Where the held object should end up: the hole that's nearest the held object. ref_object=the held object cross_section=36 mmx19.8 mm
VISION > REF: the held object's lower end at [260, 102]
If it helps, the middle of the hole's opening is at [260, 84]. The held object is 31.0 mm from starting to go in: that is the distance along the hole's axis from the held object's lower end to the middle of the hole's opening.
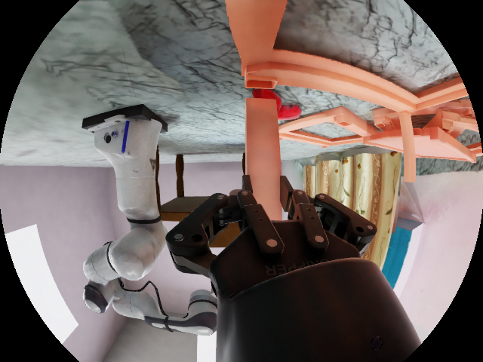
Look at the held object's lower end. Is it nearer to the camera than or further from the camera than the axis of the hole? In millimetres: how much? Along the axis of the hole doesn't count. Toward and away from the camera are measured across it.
Hard to tell from this view: somewhere between 14.0 mm nearer and 2.0 mm nearer. I'd look again from closer, or from another side.

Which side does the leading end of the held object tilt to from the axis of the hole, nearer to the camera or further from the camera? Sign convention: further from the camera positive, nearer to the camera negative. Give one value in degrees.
10

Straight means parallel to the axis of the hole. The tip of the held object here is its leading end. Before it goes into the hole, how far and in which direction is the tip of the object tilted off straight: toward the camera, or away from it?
10° away from the camera

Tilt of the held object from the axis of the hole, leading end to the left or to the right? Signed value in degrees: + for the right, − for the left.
0

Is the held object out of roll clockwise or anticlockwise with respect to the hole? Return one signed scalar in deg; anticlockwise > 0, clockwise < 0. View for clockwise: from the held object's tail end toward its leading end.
-1
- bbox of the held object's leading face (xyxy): [244, 97, 276, 107]
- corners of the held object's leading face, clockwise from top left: [245, 97], [276, 99], [272, 107], [244, 106]
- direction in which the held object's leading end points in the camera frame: [0.00, -0.99, 0.12]
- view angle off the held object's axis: 57°
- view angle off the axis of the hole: 60°
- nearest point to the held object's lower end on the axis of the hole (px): [261, 105]
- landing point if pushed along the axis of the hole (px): [258, 81]
